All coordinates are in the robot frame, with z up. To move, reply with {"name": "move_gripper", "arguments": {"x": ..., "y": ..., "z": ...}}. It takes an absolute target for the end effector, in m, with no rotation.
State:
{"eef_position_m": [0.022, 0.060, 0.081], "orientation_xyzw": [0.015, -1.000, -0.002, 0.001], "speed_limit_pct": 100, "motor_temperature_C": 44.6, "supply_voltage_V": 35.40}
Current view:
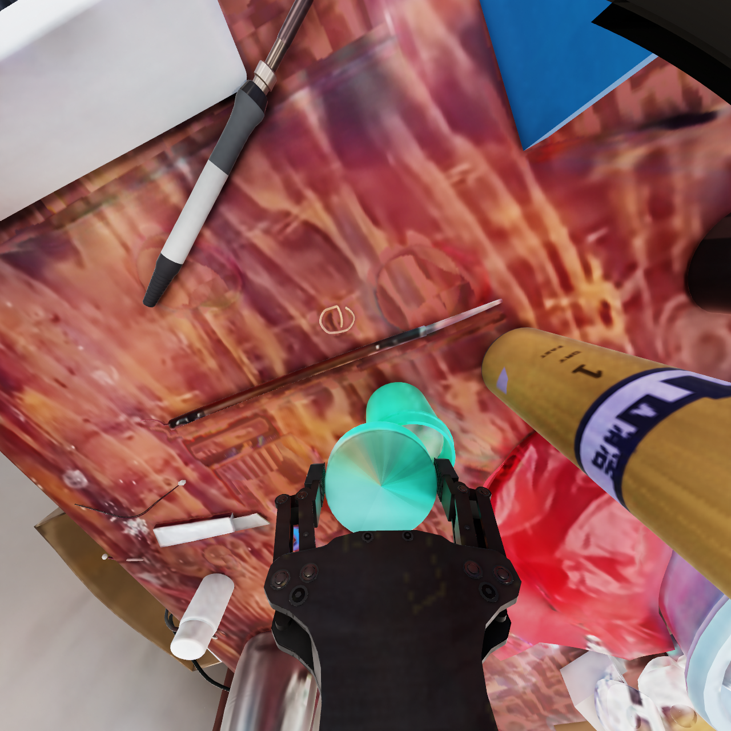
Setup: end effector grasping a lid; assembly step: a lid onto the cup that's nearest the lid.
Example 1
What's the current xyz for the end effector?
[0.022, 0.060, 0.081]
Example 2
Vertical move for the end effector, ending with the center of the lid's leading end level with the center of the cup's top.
{"name": "move_gripper", "arguments": {"x": 0.022, "y": 0.060, "z": 0.072}}
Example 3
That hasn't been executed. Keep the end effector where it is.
{"name": "move_gripper", "arguments": {"x": 0.022, "y": 0.060, "z": 0.081}}
